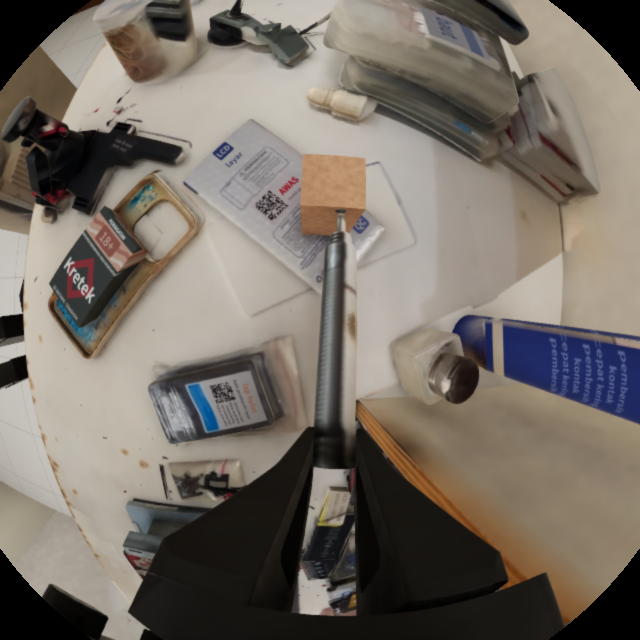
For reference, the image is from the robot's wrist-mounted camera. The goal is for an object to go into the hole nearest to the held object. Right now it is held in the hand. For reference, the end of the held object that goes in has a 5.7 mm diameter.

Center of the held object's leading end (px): (341, 216)
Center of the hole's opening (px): (340, 211)
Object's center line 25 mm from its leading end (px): (340, 249)
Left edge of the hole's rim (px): (335, 211)
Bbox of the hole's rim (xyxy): [335, 209, 346, 213]
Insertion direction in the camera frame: [0.03, -1.00, -0.08]
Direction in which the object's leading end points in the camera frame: [0.06, -0.91, 0.40]
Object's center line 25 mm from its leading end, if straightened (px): (340, 257)
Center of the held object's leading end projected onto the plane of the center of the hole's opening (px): (341, 209)
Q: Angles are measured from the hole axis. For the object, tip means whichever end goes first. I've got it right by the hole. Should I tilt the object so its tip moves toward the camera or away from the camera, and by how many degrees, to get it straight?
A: Tip toward the camera, 28°
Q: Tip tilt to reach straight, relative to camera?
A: 28° toward the camera.
